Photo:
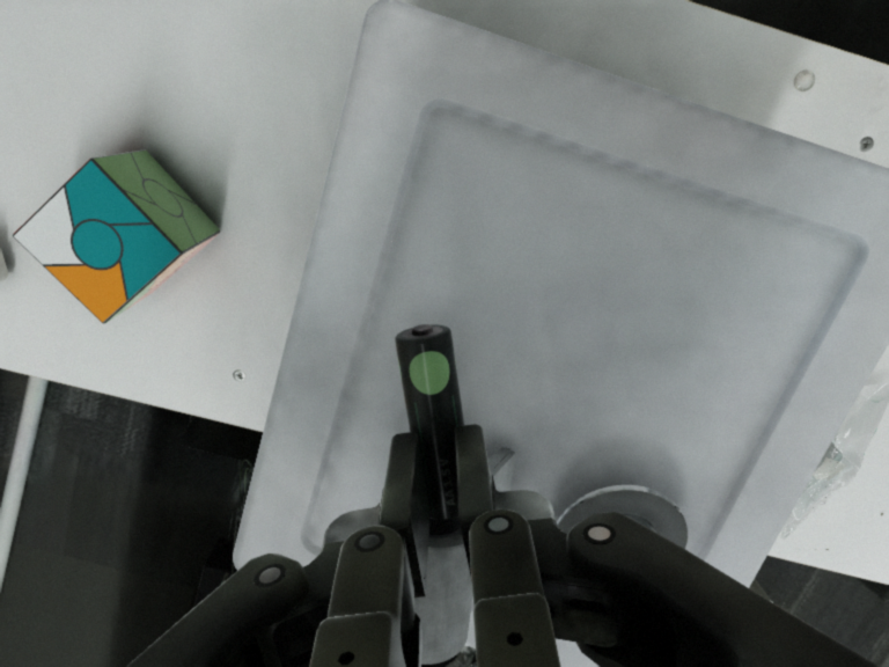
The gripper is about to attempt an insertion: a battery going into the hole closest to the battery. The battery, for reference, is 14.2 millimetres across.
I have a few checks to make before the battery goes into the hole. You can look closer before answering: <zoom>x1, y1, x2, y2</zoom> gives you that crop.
<zoom>340, 350, 600, 610</zoom>
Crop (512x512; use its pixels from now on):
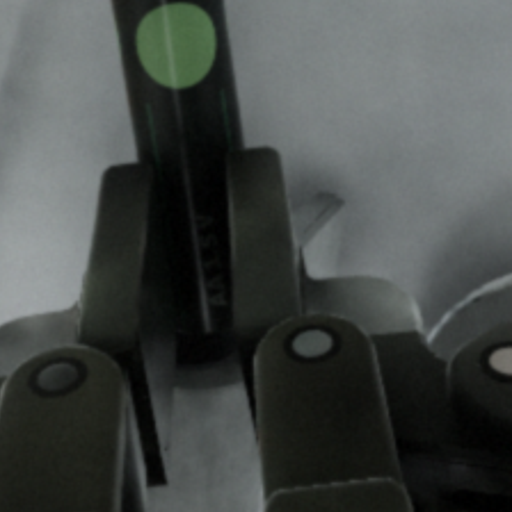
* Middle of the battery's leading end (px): [215, 310]
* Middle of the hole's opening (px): [187, 329]
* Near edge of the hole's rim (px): [182, 364]
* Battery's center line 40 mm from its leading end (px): [173, 35]
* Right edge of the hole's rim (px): [242, 336]
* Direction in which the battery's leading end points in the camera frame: [0.14, 0.95, 0.27]
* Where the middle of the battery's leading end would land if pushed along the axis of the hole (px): [213, 330]
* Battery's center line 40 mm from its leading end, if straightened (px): [246, 40]
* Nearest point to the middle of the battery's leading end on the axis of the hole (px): [189, 309]
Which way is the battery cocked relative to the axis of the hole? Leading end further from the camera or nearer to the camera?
Nearer
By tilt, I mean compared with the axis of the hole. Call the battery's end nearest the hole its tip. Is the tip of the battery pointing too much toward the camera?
Yes
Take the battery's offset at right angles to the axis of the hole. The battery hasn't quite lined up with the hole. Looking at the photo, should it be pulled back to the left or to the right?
It should be pulled back to the left.
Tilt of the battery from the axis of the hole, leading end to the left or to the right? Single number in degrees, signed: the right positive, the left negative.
13
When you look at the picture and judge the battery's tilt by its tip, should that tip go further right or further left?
The tip should go further left.
